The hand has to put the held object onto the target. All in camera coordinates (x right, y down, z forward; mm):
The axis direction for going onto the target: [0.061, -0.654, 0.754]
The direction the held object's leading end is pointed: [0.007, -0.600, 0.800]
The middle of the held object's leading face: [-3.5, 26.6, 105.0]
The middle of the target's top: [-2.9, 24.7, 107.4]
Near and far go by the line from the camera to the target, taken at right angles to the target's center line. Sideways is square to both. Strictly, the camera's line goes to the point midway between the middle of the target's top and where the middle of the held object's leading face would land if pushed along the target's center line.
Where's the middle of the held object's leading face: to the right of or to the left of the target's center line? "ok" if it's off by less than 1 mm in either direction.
ok

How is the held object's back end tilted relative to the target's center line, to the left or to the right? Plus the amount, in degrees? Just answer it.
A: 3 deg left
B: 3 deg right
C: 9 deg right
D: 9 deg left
B

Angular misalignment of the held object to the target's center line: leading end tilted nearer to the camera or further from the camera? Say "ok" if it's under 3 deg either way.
further
